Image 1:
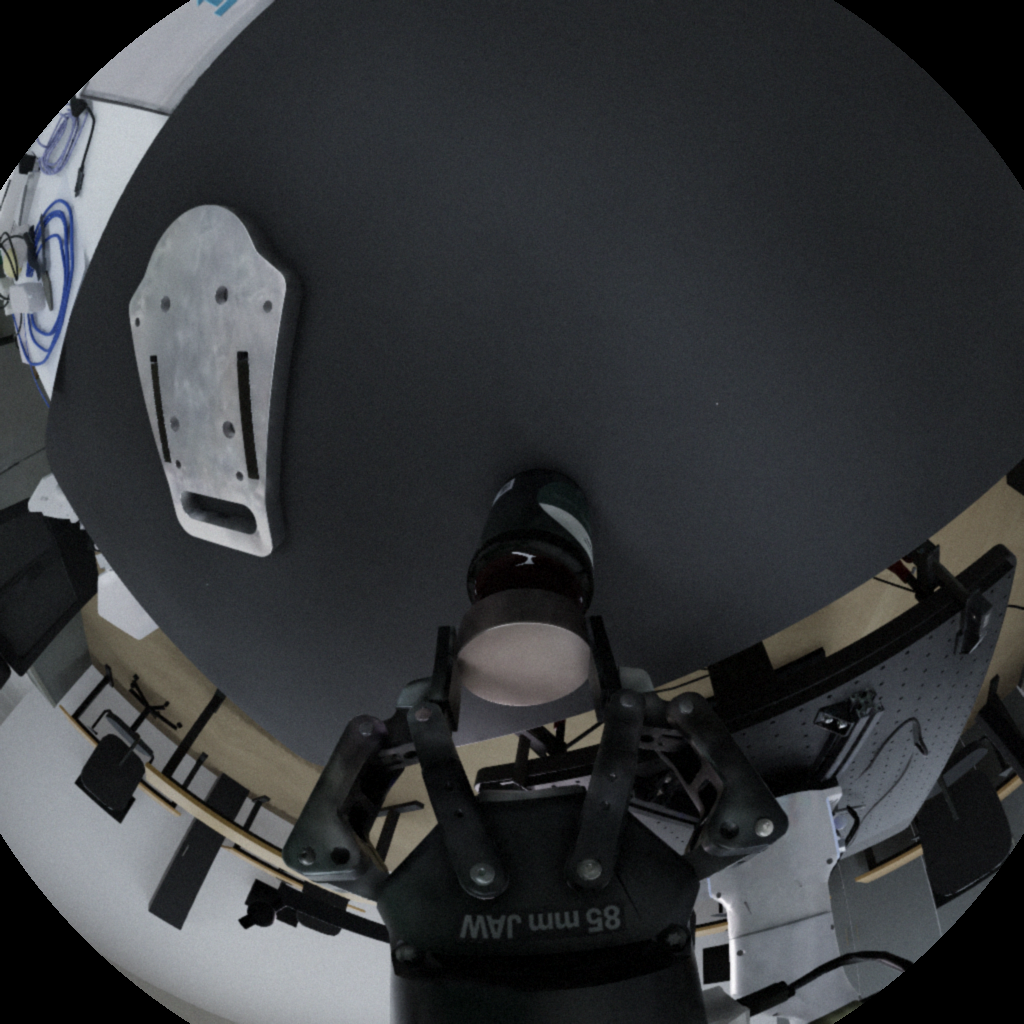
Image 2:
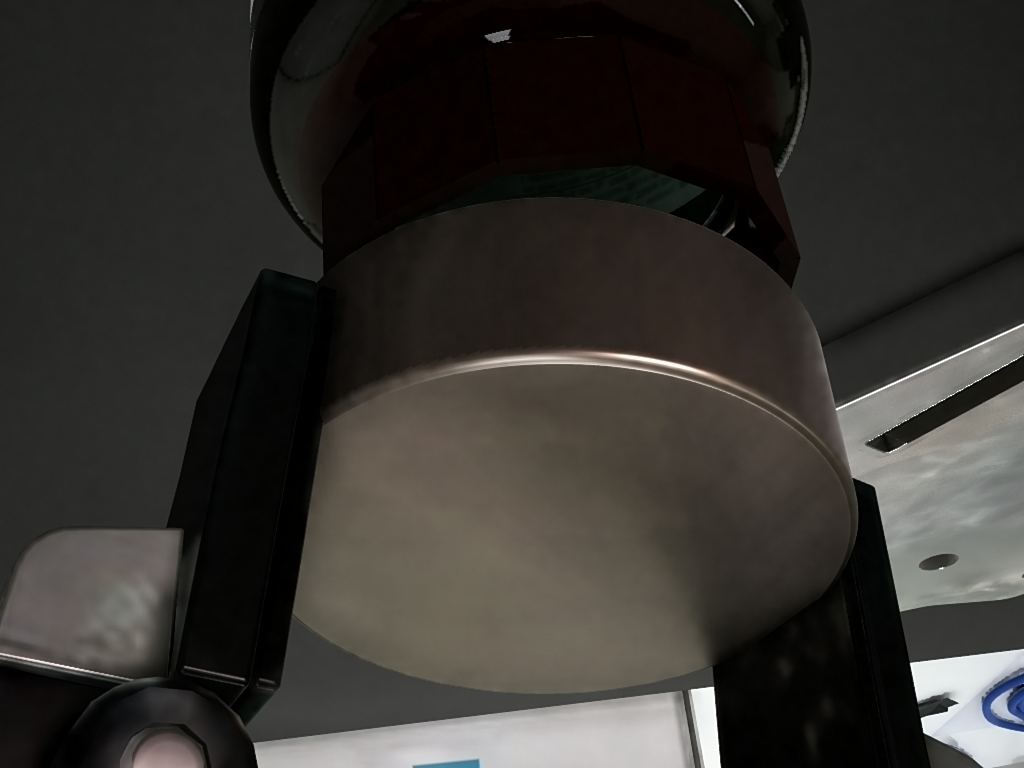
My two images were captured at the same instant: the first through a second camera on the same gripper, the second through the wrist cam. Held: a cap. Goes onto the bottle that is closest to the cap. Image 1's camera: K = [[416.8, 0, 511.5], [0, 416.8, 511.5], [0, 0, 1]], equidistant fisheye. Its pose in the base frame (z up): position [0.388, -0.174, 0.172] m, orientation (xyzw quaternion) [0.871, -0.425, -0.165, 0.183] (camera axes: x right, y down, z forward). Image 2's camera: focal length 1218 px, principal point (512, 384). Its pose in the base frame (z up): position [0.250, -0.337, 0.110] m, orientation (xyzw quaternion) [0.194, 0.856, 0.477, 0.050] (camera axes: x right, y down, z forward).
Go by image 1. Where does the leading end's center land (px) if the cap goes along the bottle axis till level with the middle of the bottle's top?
(525, 622)
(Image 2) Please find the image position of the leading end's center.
(546, 404)
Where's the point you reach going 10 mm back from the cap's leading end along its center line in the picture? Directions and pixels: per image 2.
(548, 486)
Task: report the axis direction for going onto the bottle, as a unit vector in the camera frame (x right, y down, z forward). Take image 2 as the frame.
[-0.10, -0.84, 0.54]
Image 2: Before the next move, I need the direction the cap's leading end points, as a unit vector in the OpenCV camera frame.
[0.00, -0.76, 0.65]
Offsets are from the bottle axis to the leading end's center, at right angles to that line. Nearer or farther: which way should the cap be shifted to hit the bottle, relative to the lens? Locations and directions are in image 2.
Nearer
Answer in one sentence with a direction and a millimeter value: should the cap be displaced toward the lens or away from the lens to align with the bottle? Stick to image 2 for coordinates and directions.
It should be displaced 2.5 mm toward the lens.
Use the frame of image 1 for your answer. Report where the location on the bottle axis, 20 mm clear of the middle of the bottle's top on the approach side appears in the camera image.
(517, 661)
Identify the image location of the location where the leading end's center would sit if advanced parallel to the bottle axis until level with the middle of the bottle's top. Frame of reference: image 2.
(537, 334)
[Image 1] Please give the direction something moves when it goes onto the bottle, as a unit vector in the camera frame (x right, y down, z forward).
[0.13, -0.46, 0.88]
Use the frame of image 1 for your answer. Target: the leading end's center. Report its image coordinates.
(523, 635)
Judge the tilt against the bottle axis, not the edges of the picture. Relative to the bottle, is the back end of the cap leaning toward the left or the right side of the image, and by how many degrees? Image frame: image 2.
Toward the left side, 5 degrees
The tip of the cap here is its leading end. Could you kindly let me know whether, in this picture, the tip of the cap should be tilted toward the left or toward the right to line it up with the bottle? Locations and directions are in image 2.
The tip should be tilted toward the left.
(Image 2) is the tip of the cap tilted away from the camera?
yes
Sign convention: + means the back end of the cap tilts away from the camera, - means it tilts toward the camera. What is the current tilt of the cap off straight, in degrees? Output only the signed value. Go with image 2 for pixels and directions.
-8
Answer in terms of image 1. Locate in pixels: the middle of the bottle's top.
(523, 628)
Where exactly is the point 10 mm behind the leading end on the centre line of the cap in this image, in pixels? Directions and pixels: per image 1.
(524, 654)
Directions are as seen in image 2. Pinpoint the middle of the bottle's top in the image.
(563, 316)
